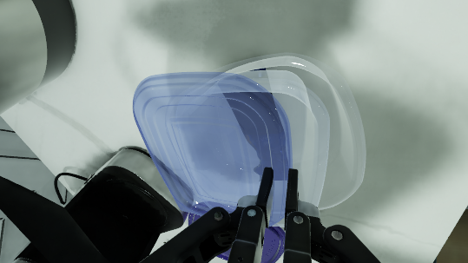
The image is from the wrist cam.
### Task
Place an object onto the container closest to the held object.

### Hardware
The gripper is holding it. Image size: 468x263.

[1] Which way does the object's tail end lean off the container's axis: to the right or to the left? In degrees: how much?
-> 1.6° left
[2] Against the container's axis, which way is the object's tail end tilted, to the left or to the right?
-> Left
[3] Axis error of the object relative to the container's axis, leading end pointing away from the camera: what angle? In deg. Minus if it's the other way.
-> -4.5
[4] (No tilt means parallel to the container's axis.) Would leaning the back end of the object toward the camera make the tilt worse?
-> No
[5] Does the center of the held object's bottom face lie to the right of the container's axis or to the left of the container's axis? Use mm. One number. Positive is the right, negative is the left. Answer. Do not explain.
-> -27.8
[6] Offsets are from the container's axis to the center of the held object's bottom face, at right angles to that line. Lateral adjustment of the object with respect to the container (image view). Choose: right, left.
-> Right
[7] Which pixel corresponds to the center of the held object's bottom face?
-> [214, 166]
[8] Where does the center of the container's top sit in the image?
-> [248, 170]
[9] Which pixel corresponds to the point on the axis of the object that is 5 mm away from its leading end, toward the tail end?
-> [212, 170]
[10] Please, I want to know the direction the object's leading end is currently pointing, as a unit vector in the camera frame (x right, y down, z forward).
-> [0.34, -0.67, 0.66]
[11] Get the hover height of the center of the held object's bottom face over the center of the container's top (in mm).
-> 8.0
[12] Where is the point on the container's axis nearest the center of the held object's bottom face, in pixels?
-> [246, 177]
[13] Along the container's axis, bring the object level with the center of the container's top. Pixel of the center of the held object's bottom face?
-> [217, 160]
